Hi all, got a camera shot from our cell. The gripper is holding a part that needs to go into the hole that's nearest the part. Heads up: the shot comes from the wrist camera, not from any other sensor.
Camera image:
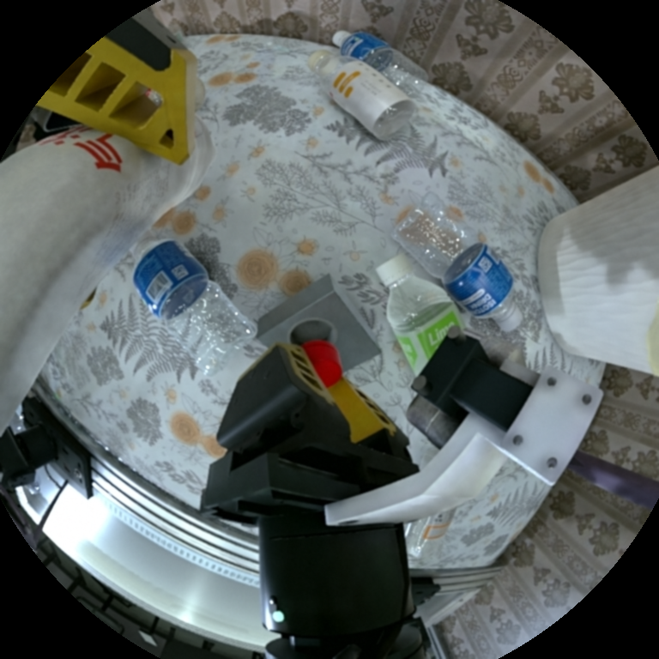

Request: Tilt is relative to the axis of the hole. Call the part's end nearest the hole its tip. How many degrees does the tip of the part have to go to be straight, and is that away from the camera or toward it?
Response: 4°, toward the camera
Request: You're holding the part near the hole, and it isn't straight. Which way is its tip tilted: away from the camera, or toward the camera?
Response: away
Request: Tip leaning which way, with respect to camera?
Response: Away from the camera.
